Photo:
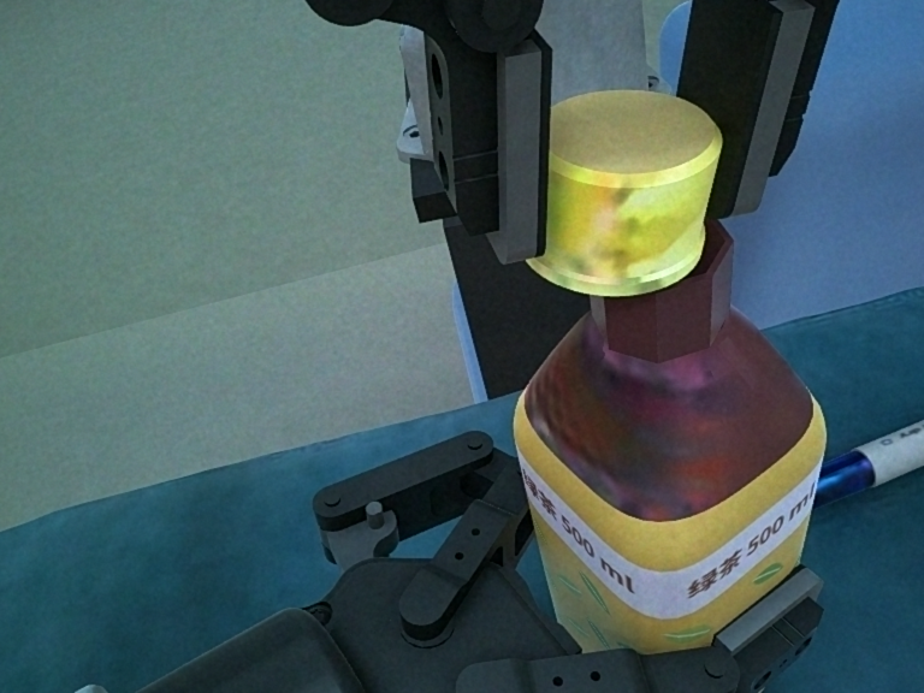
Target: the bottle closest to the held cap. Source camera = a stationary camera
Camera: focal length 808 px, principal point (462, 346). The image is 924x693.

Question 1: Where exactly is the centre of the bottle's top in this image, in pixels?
(656, 242)

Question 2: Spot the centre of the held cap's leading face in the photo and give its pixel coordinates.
(608, 240)

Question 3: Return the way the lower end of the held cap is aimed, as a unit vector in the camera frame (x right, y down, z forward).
[0.03, 0.72, 0.70]

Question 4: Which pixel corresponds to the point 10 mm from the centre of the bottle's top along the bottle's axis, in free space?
(656, 200)

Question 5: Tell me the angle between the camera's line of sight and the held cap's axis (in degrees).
54 degrees

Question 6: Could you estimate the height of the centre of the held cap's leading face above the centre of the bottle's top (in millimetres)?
6 mm

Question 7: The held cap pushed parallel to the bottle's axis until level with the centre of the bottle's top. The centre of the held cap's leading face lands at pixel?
(610, 266)

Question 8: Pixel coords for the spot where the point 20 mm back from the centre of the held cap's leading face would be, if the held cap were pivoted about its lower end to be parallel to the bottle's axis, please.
(602, 147)

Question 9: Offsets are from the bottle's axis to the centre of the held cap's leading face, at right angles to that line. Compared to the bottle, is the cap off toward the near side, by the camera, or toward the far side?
Toward the near side, 6 mm.

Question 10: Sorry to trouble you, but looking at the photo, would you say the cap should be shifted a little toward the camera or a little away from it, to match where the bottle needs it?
away

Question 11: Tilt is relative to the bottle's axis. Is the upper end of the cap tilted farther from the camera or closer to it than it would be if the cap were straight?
farther

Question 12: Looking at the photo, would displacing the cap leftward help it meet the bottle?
No

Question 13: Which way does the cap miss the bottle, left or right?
left

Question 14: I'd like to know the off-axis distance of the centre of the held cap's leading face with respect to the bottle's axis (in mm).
11 mm
